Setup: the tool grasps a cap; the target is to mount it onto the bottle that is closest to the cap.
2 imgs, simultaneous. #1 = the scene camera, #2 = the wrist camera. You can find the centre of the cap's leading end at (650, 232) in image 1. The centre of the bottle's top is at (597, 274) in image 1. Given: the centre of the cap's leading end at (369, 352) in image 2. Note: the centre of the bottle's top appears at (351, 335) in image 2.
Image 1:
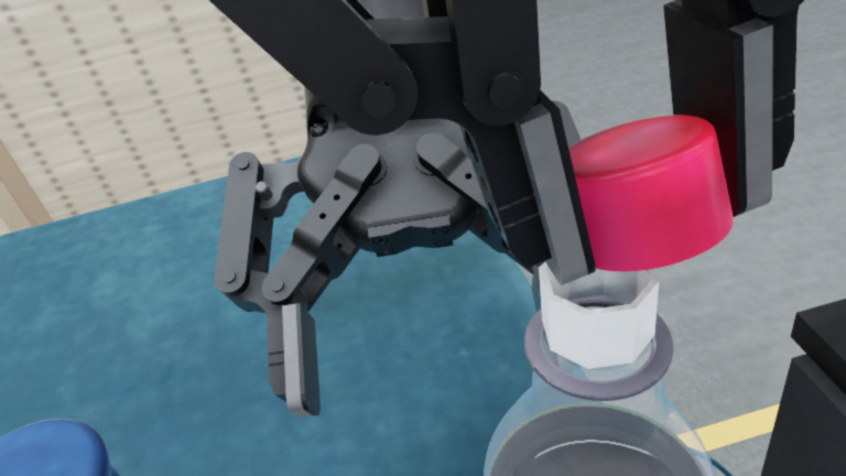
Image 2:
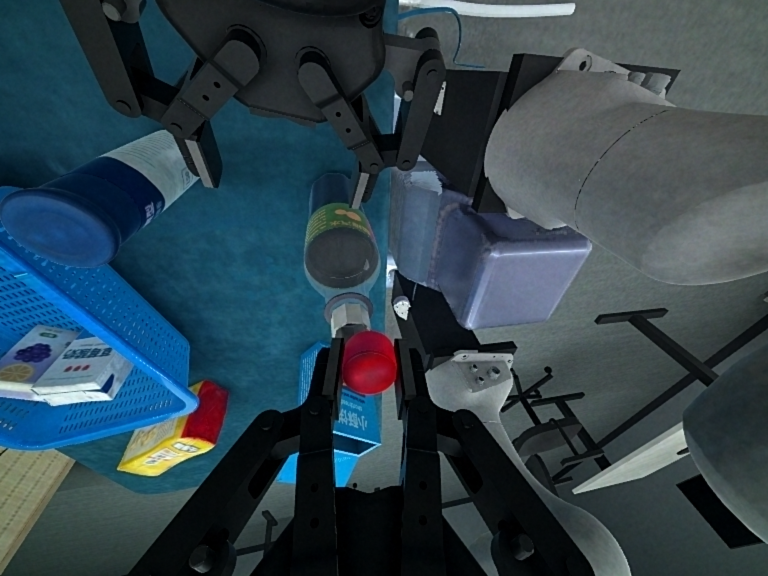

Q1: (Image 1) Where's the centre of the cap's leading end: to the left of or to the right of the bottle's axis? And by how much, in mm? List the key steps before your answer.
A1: Leading end at (650, 232), bottle at (597, 274)
Gap along the axis ≈ 11.2 mm
Pushed straight on, it lands at (648, 275)
Its miss has a component of 50.8 px to the right
Scale that way ≈ 5.02 px/mm
Offset = 50.8 / 5.02 = 10.1 mm
Answer: right, 10.1 mm
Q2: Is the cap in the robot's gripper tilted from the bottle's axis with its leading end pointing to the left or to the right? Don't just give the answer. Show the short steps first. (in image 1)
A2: Leading end at (650, 232)
10 mm back along its center line: (639, 186)
If it were straight, that would be at (653, 190)
The difference has a component of 14.3 px to the left
At about 5.57 px/mm, that's 14.3 / 5.57 = 2.6 mm
Its back end leans asin(2.6 / 10) = 15° that way, so its leading end points to the right
Answer: right
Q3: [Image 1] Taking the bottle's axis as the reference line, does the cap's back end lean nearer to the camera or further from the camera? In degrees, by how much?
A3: further, 13 degrees
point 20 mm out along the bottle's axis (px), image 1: (597, 196)
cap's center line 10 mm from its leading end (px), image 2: (369, 363)
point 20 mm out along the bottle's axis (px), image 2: (355, 362)
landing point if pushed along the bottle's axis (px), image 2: (366, 338)
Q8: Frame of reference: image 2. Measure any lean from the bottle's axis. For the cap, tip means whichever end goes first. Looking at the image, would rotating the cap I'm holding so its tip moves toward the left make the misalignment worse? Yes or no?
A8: No
